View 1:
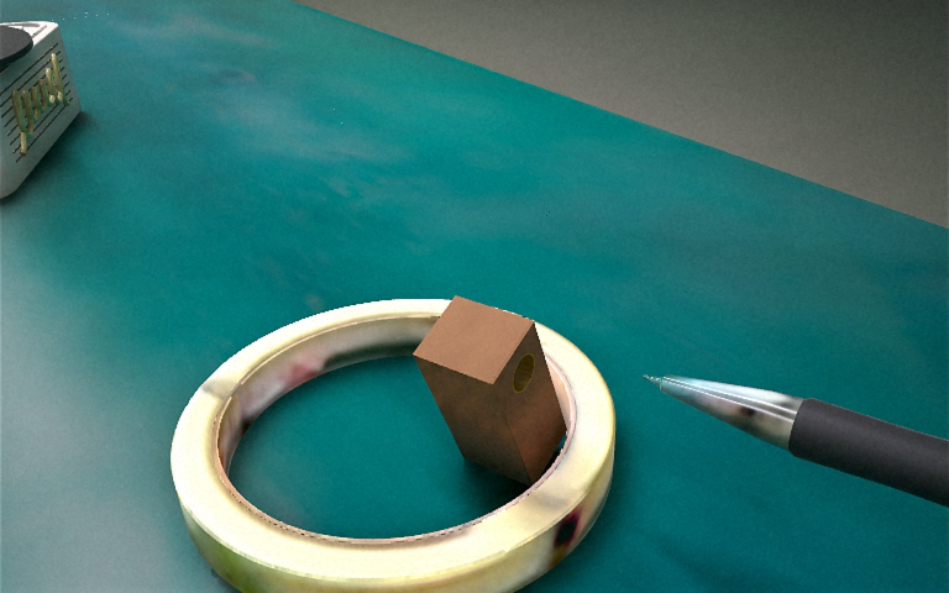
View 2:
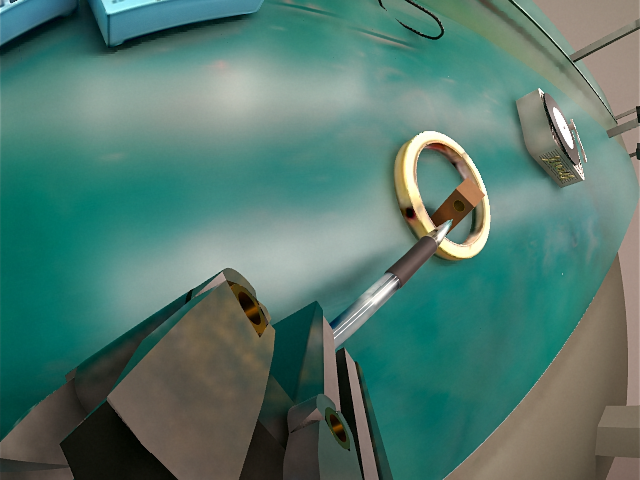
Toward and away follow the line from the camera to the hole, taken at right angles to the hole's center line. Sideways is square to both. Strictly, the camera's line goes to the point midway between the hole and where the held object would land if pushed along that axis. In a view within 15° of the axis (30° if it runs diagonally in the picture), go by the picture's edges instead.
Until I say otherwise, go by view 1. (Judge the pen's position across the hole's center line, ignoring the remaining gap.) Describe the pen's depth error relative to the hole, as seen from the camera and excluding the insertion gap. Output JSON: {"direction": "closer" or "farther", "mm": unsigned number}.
{"direction": "closer", "mm": 6}

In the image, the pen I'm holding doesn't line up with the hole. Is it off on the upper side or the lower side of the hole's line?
upper
